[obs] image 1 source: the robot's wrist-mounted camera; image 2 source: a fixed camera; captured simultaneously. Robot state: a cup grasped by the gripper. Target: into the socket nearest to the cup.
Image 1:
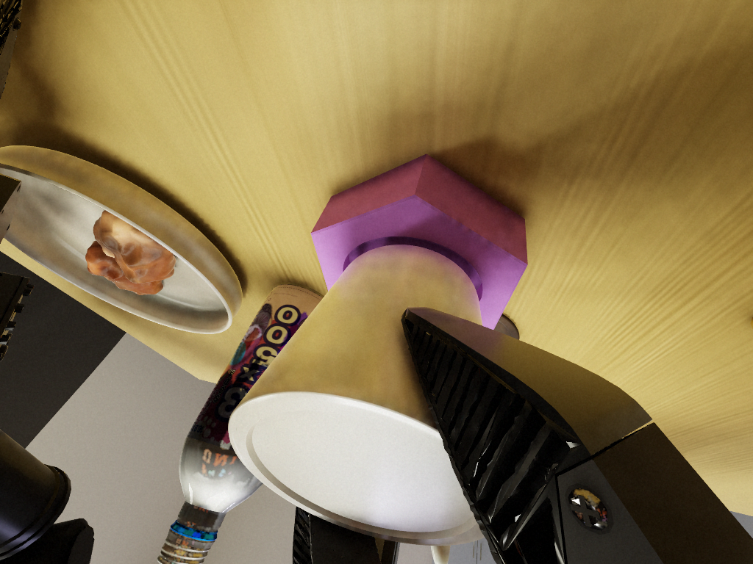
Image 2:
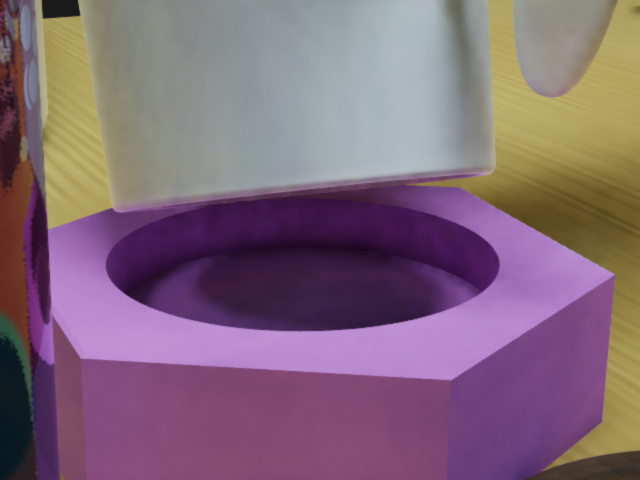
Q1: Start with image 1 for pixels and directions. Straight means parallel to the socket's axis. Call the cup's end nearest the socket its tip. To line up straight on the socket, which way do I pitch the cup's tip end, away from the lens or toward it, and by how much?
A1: Toward the lens, 19°
